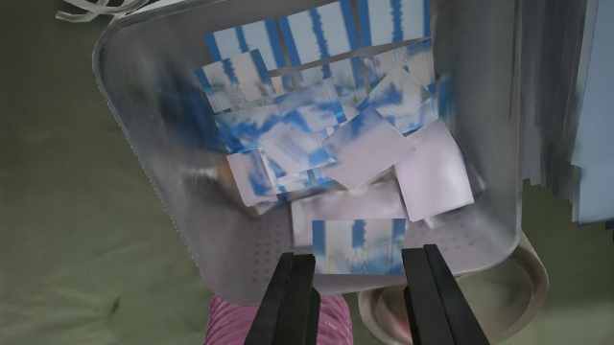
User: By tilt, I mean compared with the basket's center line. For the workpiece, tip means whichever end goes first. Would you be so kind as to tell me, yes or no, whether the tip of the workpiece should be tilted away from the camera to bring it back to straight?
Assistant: No

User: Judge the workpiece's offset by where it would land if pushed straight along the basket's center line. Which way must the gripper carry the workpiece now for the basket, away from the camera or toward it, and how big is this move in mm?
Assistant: Toward the camera, 17.7 mm.

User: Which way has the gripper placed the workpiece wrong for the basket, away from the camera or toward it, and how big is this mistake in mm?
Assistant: Away from the camera, 17.7 mm.

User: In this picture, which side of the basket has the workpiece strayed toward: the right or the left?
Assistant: It has strayed toward the right.
